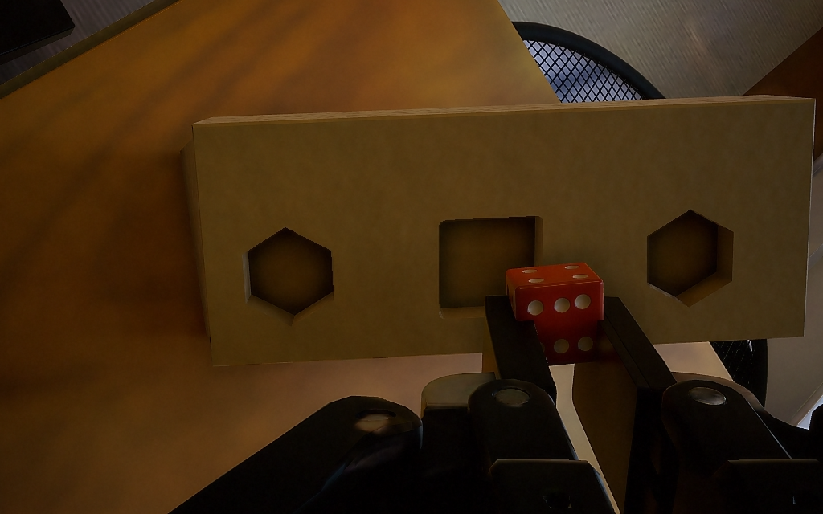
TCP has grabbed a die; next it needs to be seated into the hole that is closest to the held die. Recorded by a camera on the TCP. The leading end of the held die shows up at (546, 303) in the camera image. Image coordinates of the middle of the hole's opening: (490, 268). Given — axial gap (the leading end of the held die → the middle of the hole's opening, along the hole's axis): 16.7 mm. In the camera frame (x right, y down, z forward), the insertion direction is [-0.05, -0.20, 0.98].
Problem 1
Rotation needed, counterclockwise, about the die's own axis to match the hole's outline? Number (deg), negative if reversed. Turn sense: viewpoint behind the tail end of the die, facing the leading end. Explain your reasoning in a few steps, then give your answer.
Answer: Across its leading end, its midline runs from (505, 307) to (587, 299)
Matched to the hole, that would run from (505, 305) to (587, 301)
So it's rolled about 3° counterclockwise
Answer: -3

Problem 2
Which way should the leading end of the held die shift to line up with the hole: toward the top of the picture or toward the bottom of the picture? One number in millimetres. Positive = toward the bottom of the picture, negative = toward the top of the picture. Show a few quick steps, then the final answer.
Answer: Leading end at (546, 303), hole at (490, 268)
Gap along the axis ≈ 16.7 mm
Pushed straight in, it lands at (530, 282)
Its miss has a component of 14.9 px toward the bottom of the picture
Scale that way ≈ 4.96 px/mm
Offset = 14.9 / 4.96 = 3.0 mm
Answer: -3.0

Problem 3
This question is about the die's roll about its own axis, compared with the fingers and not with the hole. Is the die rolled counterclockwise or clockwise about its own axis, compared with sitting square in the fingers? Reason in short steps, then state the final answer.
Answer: Across its leading end, its midline runs from (505, 307) to (587, 299)
Square in the fingers, that would run from (505, 303) to (587, 303)
So it's rolled about 5° counterclockwise
Answer: counterclockwise
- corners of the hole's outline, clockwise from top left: (436, 220), (542, 215), (543, 314), (439, 319)
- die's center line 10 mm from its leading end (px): (557, 317)
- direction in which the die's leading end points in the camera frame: [-0.05, -0.19, 0.98]
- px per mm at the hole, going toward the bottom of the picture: 5.0
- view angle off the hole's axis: 14 deg
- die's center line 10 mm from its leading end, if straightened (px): (557, 317)
